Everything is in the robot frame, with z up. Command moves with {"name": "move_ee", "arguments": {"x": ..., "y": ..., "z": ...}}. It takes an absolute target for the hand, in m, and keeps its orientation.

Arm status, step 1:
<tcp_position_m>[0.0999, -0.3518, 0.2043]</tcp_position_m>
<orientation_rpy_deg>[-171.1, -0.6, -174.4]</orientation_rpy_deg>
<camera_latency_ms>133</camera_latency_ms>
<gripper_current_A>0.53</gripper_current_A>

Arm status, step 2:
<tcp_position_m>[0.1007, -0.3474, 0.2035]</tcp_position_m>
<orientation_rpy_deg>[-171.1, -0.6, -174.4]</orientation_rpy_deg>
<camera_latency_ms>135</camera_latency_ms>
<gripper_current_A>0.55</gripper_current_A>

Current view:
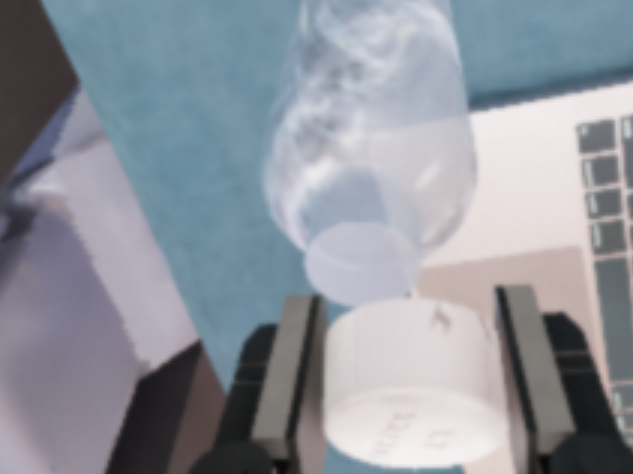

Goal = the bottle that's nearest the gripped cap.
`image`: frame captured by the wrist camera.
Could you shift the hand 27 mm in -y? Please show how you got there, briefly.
Now at [0.1007, -0.3474, 0.2035]
Move by [0.0000, -0.0270, 0.0000]
x: 0.1007 + 0.0000 = 0.1007
y: -0.3474 - 0.0270 = -0.3744
z: 0.2035 + 0.0000 = 0.2035
Answer: {"name": "move_ee", "arguments": {"x": 0.1007, "y": -0.3744, "z": 0.2035}}
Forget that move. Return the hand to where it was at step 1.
{"name": "move_ee", "arguments": {"x": 0.0999, "y": -0.3518, "z": 0.2043}}
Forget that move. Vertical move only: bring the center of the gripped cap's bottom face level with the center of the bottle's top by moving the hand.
{"name": "move_ee", "arguments": {"x": 0.1007, "y": -0.3474, "z": 0.1767}}
